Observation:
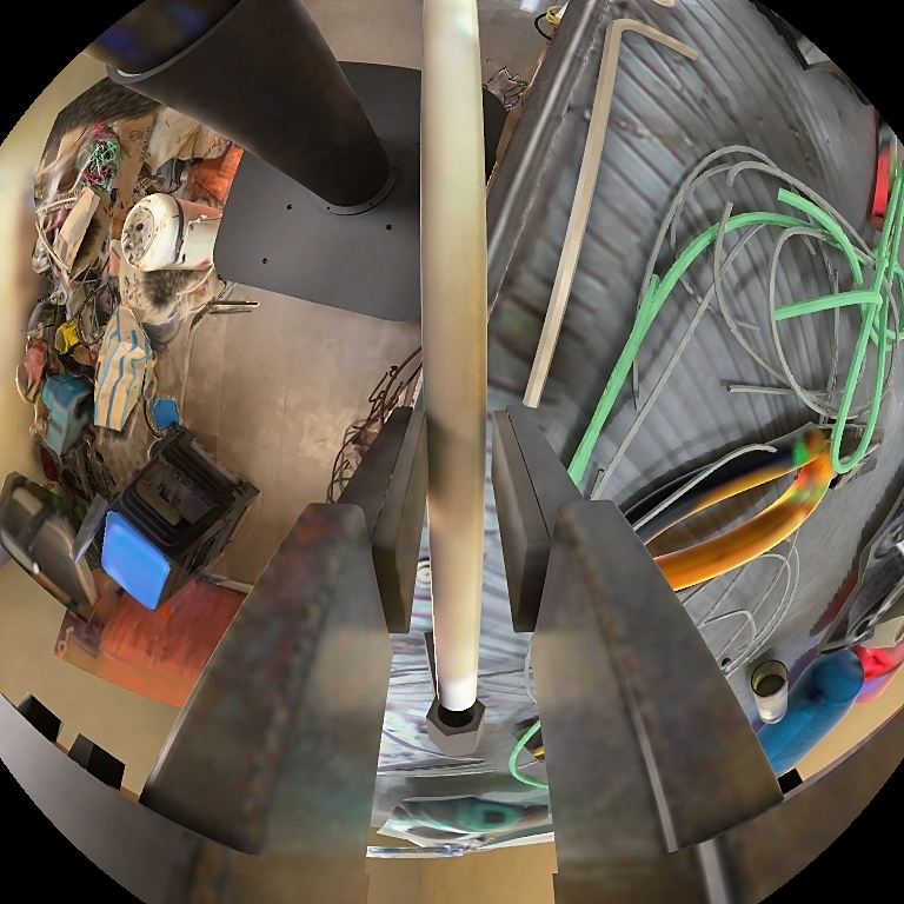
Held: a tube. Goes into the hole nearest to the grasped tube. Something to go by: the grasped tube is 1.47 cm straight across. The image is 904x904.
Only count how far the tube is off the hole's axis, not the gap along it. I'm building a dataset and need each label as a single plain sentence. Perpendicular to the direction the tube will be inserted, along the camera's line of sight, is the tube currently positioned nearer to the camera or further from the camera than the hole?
It is positioned nearer to the camera.

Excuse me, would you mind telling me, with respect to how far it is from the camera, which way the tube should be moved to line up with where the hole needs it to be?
Farther from the camera

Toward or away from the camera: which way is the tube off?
Toward the camera

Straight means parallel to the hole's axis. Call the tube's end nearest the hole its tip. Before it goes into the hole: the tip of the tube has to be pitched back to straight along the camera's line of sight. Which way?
Away from the lens

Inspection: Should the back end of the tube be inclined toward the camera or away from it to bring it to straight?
The back end should be inclined 4° toward the camera.

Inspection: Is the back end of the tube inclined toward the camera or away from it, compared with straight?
The back end is inclined 4° away from the camera.
